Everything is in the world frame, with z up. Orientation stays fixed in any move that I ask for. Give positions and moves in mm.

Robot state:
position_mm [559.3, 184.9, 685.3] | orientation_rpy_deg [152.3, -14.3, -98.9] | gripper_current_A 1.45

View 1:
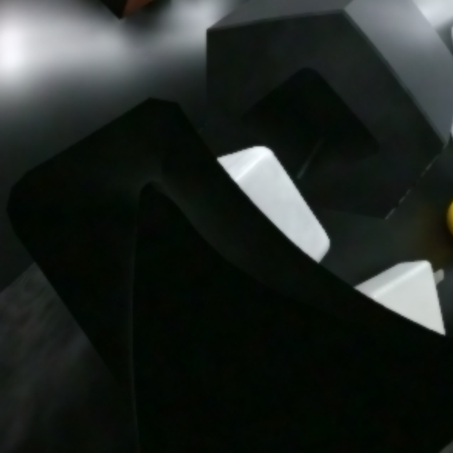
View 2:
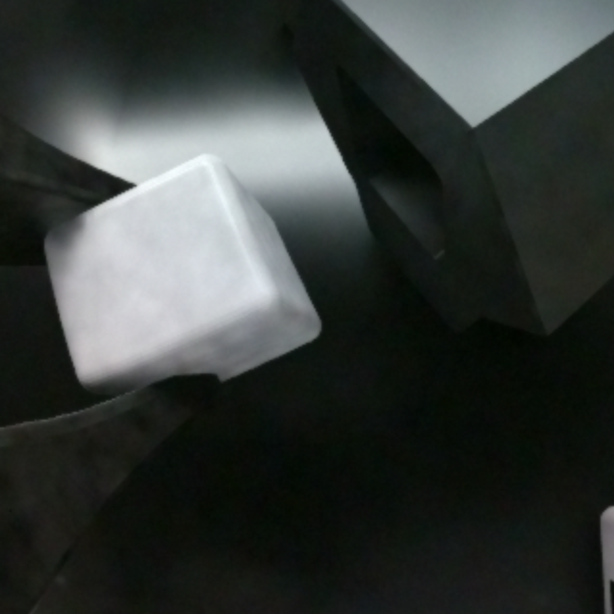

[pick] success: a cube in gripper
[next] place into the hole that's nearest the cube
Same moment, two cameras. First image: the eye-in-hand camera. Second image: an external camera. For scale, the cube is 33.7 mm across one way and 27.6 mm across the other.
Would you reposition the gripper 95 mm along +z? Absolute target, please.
[559.3, 184.9, 780.3]
